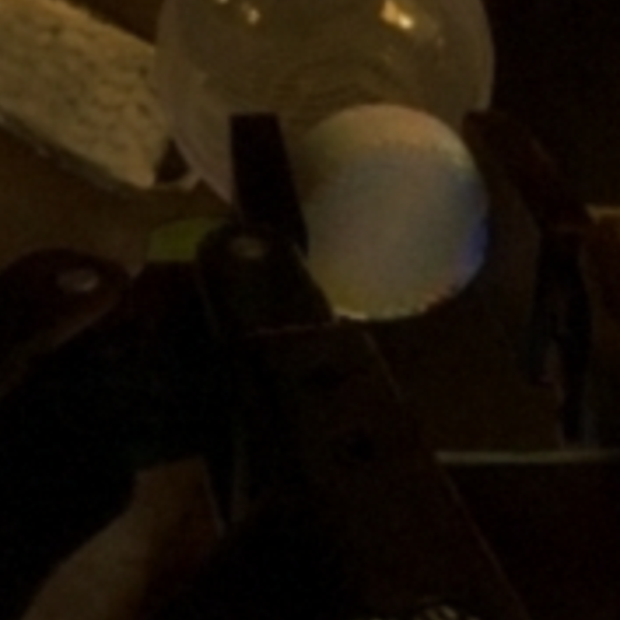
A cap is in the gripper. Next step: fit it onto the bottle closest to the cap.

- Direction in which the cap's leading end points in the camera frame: [0.00, -0.40, 0.92]
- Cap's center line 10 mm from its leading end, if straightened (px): [382, 224]
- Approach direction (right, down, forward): [0.06, -0.26, 0.96]
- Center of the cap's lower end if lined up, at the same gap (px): [359, 195]
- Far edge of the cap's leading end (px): [398, 278]
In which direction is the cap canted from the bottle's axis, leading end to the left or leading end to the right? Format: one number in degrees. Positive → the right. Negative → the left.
-1
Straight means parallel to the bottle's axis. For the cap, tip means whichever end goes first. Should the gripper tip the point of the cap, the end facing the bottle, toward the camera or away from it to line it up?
Away from it
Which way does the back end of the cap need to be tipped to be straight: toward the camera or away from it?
The back end needs to be tipped toward the camera.
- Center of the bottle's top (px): [344, 147]
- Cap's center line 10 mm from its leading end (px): [386, 234]
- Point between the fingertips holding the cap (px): [368, 174]
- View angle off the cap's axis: 32°
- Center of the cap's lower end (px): [373, 195]
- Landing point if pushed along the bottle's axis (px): [358, 147]
